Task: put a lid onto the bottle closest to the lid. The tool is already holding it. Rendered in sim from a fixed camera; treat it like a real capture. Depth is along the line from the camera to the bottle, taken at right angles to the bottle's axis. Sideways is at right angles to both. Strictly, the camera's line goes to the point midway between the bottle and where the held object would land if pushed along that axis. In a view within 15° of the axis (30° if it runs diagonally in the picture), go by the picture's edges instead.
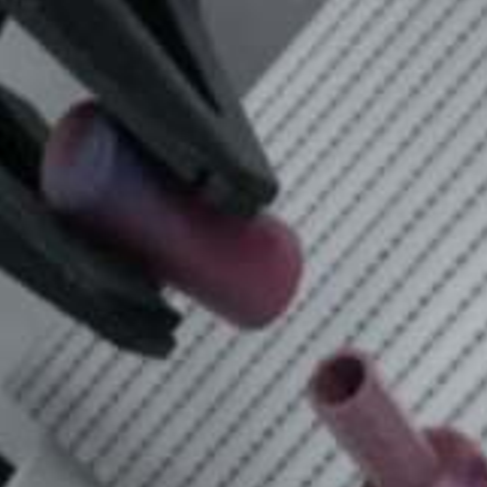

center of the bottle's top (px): (339, 380)
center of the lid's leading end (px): (264, 278)
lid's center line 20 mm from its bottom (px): (157, 209)
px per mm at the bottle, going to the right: 6.3
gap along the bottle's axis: 27.2 mm
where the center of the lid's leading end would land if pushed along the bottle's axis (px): (345, 391)
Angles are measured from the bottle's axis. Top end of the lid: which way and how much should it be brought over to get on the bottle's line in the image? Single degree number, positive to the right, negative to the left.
17°
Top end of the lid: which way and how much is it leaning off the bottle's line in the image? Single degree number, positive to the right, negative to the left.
-17°
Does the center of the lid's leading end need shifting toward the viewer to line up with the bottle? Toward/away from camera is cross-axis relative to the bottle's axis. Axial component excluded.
no
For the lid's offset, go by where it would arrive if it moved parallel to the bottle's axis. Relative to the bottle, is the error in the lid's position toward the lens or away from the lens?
Toward the lens
